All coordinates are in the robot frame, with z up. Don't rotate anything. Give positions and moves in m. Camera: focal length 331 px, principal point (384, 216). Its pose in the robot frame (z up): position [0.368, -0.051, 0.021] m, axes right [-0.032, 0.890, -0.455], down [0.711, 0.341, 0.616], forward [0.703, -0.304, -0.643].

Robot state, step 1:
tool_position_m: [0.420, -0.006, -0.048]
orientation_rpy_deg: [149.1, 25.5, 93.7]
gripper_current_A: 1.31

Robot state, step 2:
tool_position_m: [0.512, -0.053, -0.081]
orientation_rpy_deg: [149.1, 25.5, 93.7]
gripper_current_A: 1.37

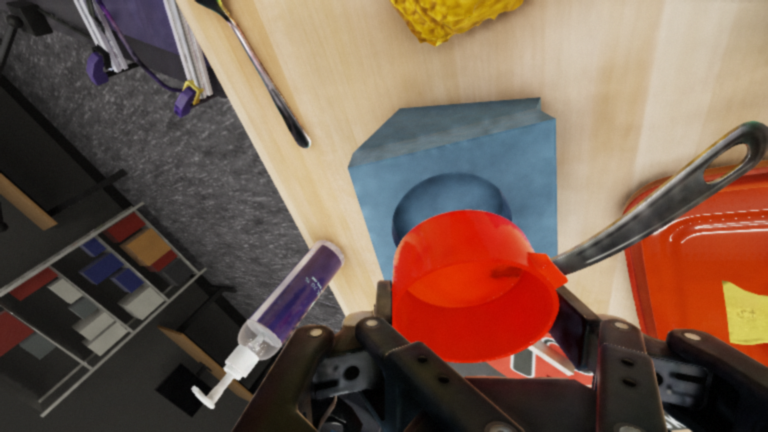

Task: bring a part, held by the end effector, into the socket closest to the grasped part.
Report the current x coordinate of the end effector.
0.512 m
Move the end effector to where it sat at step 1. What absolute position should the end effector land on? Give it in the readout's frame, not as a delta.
[0.420, -0.006, -0.048]
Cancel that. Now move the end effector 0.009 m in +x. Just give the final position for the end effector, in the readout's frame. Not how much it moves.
[0.521, -0.053, -0.081]
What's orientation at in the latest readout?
[149.1, 25.5, 93.7]
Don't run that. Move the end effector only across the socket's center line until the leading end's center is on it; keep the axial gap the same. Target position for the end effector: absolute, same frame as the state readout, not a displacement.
[0.513, -0.052, -0.081]
